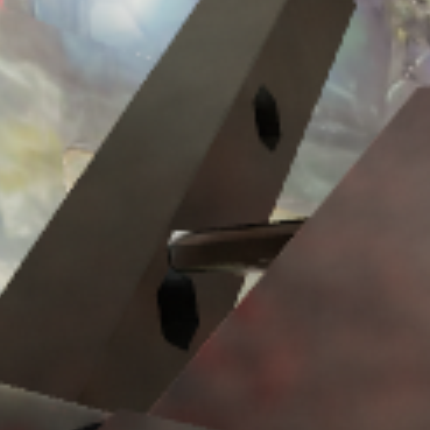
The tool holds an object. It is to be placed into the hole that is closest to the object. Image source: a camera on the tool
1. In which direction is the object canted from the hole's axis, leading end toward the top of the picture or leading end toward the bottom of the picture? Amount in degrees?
up, 1°
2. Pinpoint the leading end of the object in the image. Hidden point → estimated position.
(176, 252)
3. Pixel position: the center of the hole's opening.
(178, 309)
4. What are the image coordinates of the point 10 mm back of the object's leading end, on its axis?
(246, 248)
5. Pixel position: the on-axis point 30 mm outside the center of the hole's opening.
(412, 301)
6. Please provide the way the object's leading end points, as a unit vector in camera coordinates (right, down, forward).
[-0.83, 0.05, 0.55]
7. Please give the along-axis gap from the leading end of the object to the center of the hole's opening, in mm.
1.5 mm
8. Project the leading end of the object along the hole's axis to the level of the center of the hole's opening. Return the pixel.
(166, 253)
